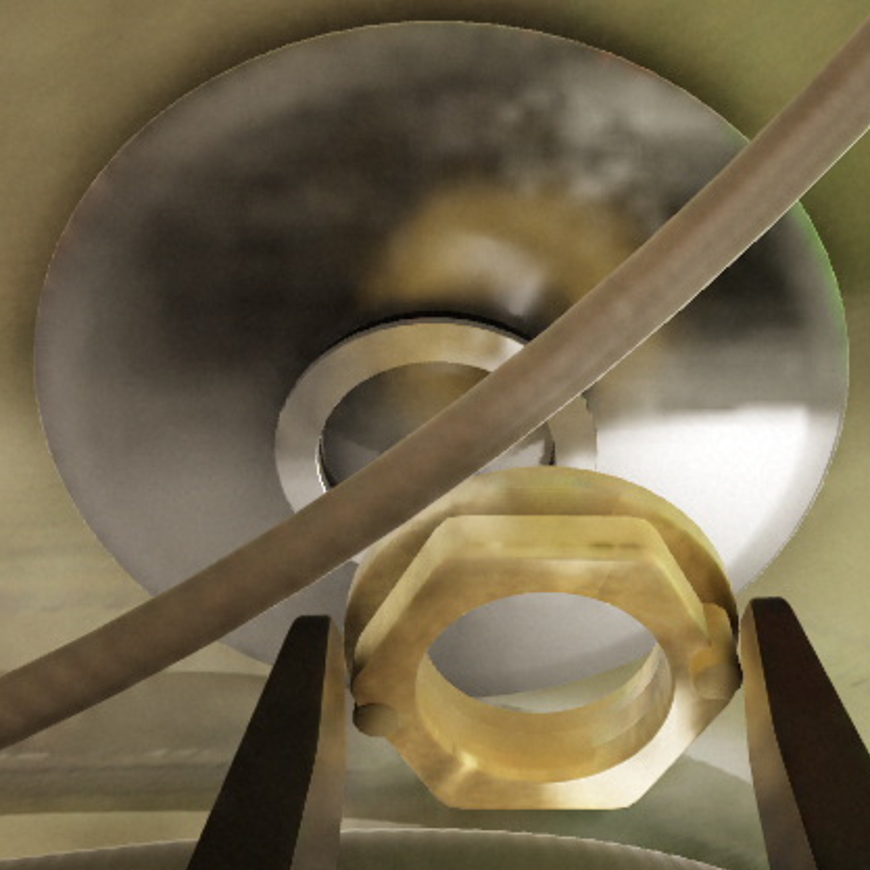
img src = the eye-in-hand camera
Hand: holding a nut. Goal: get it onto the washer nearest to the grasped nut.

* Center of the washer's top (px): (437, 462)
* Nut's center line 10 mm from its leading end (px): (543, 686)
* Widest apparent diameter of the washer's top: 325 px
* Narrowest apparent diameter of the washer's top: 257 px
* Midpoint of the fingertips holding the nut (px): (522, 618)
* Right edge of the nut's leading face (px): (732, 622)
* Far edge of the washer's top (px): (442, 582)
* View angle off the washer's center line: 38°
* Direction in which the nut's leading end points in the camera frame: [-0.02, -0.48, 0.88]
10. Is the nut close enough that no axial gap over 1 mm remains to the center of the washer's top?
No
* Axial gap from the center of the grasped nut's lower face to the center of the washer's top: 29.4 mm
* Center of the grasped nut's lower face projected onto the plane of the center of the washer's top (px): (529, 471)
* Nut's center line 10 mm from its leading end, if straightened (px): (544, 690)
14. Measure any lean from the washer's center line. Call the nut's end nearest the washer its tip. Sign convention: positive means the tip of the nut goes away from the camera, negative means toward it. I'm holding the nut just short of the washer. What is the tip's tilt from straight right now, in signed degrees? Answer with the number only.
3
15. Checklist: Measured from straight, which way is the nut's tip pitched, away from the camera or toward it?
The tip is pitched 3° away from the camera.
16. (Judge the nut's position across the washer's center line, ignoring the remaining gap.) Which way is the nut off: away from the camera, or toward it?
away
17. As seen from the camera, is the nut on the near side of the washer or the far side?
far
